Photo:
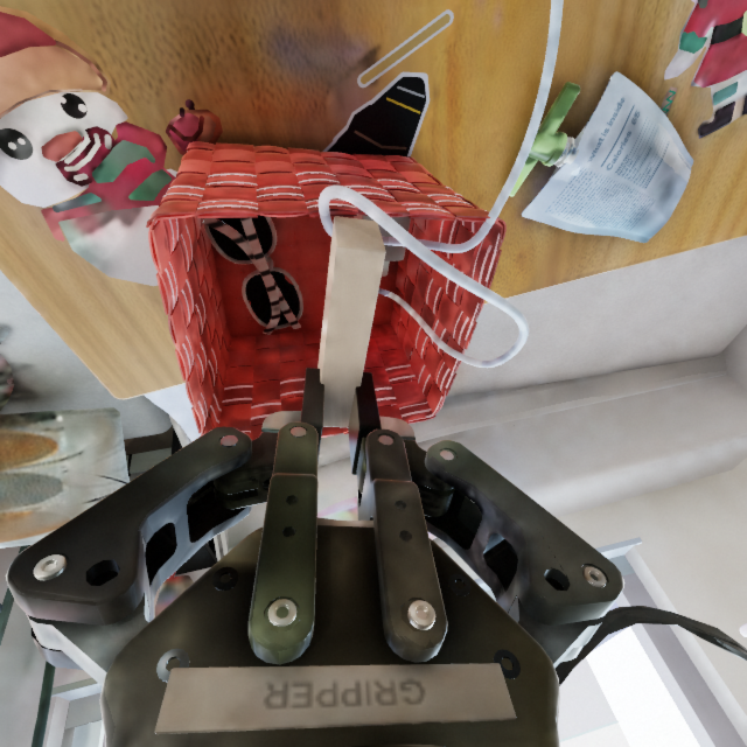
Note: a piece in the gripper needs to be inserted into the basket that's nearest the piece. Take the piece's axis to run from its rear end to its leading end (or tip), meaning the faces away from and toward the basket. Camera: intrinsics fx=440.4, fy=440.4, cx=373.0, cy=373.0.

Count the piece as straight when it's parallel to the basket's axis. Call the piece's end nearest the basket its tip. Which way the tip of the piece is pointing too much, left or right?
It points too much to the right.

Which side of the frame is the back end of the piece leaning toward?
Left

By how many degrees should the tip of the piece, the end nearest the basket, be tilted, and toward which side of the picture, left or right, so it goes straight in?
6.8° to the left

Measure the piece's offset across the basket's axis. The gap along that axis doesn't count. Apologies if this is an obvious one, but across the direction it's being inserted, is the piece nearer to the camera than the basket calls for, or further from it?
nearer

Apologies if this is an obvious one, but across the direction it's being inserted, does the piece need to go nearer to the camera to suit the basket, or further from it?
further

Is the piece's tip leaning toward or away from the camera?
It's leaning away from the camera.

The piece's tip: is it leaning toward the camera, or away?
away

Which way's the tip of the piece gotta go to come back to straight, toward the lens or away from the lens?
Toward
